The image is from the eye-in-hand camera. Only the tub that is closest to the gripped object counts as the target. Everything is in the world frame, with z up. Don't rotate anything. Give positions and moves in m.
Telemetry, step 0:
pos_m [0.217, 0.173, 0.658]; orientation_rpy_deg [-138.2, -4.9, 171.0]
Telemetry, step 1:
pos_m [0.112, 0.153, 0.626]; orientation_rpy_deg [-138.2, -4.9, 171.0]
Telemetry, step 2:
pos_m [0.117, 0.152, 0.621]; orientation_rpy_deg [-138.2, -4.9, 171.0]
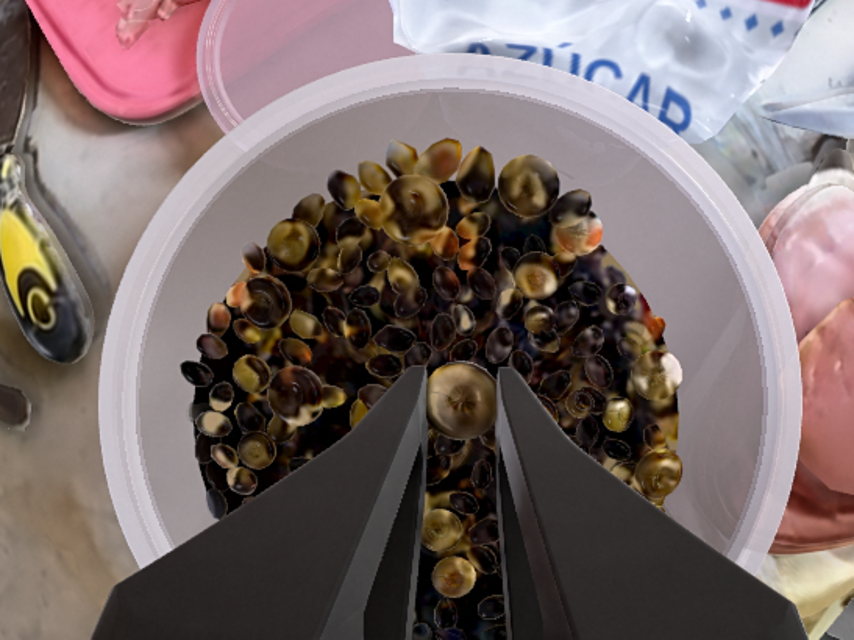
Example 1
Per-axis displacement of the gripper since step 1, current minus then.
[0.005, -0.001, -0.005]
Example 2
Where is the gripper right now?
[0.117, 0.152, 0.621]
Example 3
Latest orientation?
[-138.2, -4.9, 171.0]
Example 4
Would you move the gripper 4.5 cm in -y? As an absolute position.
[0.117, 0.107, 0.621]
